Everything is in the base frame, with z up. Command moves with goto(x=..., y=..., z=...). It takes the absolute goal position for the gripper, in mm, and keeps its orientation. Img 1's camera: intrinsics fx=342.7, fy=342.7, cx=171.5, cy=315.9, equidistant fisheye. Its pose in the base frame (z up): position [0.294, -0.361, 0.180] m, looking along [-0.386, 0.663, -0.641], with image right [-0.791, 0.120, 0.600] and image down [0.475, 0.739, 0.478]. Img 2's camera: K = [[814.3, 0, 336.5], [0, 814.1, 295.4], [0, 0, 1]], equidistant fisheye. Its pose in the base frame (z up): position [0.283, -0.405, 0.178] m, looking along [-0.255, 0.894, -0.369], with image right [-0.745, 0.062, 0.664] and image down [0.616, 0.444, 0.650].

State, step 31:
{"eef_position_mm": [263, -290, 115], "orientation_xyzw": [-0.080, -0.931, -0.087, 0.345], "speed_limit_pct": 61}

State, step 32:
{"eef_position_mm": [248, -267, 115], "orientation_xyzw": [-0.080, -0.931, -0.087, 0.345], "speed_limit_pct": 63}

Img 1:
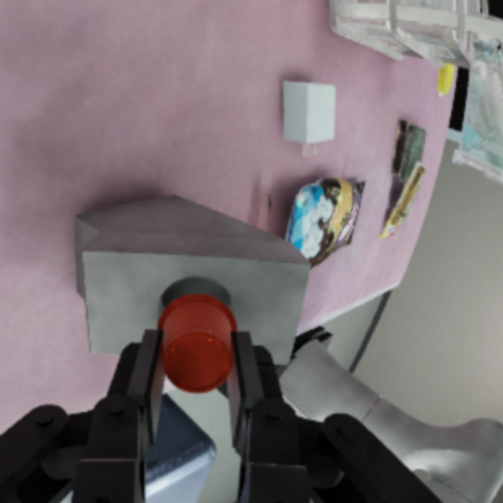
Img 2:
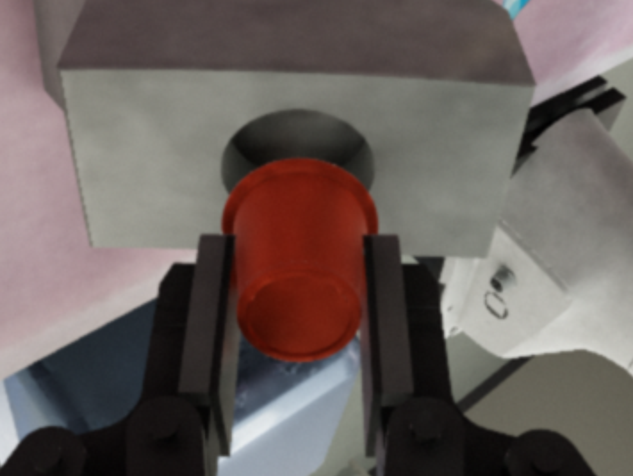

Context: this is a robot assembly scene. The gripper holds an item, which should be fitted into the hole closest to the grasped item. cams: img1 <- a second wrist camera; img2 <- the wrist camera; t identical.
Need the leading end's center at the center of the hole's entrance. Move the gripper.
goto(x=239, y=-263, z=103)
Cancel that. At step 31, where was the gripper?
[263, -290, 115]
